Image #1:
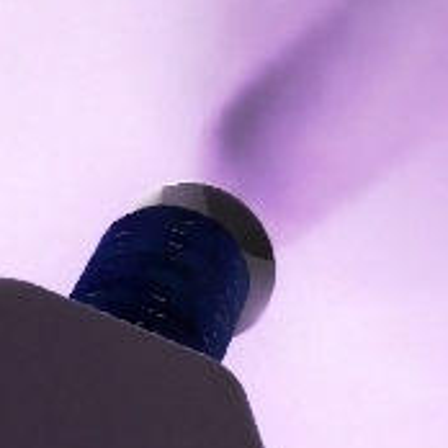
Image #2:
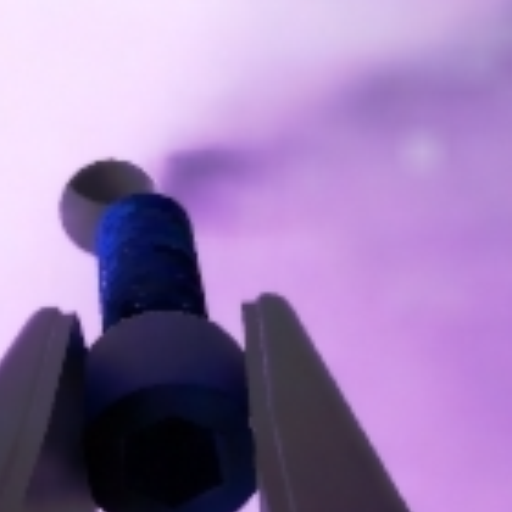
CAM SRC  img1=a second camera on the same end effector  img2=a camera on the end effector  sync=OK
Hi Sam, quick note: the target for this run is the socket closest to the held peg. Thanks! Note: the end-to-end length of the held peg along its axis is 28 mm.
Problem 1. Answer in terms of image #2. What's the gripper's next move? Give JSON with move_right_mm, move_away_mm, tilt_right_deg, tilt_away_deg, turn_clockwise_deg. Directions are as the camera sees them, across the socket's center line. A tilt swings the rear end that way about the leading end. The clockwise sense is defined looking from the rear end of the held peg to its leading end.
{"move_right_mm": -2.5, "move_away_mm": 0.4, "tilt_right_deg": 0, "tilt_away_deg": -11, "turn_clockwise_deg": 0}

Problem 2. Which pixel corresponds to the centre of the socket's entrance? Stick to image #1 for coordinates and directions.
(195, 264)

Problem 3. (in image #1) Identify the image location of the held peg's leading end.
(172, 273)

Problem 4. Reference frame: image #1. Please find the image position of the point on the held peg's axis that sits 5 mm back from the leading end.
(149, 320)

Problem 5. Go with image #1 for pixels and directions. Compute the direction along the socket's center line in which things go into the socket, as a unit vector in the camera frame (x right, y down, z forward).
[0.35, -0.40, 0.85]

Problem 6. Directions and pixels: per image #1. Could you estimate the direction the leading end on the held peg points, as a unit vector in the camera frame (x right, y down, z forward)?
[0.21, -0.52, 0.82]

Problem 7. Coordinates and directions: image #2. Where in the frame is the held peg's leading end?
(143, 230)

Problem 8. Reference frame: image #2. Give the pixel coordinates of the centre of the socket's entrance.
(111, 209)

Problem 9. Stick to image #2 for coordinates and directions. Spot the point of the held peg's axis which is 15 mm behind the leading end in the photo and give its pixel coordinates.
(157, 341)

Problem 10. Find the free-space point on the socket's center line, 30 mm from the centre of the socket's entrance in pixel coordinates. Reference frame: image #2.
(124, 365)

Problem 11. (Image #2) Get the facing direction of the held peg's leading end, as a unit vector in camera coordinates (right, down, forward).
[-0.01, -0.36, 0.93]

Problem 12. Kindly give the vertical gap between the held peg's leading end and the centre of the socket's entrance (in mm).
7.1

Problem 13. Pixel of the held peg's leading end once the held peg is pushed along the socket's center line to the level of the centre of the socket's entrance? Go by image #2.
(139, 201)

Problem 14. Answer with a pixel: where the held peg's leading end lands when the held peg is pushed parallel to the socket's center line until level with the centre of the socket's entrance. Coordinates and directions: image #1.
(219, 229)
